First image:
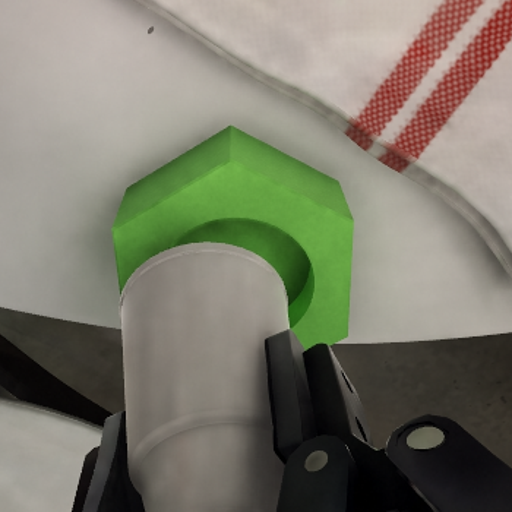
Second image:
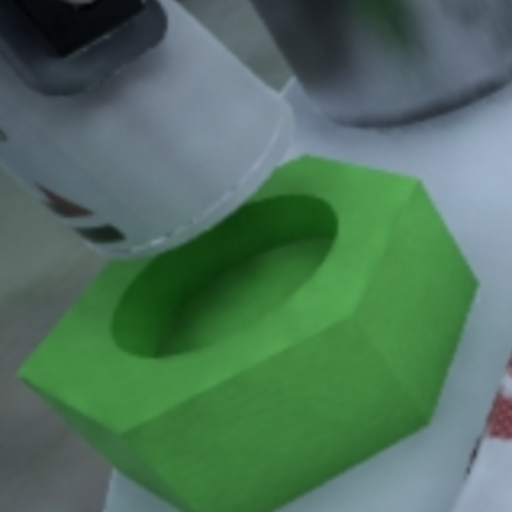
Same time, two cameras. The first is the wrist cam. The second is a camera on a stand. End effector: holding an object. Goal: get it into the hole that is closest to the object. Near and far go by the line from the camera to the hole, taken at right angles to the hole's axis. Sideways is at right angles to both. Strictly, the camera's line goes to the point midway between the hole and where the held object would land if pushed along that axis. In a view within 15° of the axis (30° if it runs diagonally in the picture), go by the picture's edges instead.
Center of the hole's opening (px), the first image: [235, 286]
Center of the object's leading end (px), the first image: [204, 307]
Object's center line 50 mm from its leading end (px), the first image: [214, 454]
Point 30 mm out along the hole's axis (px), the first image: [235, 344]
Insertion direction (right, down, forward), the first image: [-0.02, -0.46, 0.89]
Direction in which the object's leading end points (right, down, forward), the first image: [-0.10, -0.56, 0.82]
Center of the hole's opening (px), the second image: [227, 268]
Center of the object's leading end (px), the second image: [194, 172]
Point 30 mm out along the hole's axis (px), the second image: [134, 149]
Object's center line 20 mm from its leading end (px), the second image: [118, 98]
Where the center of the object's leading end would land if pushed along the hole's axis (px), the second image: [244, 239]
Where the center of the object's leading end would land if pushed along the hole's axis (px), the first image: [206, 275]
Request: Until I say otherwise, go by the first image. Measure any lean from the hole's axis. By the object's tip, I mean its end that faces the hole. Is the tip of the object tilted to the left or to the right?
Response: The tip is tilted to the left.
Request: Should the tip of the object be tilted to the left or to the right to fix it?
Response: The tip should be tilted to the right.
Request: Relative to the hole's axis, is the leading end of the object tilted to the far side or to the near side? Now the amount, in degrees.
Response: Near side, 7 degrees
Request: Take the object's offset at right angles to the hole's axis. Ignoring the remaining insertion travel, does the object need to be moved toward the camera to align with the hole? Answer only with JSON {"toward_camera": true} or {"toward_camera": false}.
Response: {"toward_camera": false}
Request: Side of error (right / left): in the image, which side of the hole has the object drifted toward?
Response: Left
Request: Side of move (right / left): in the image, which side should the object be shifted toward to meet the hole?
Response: Right
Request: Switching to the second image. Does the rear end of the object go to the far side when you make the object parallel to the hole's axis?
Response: Yes
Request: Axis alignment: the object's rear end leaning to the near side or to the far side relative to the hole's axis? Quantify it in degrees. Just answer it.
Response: Near side, 3 degrees
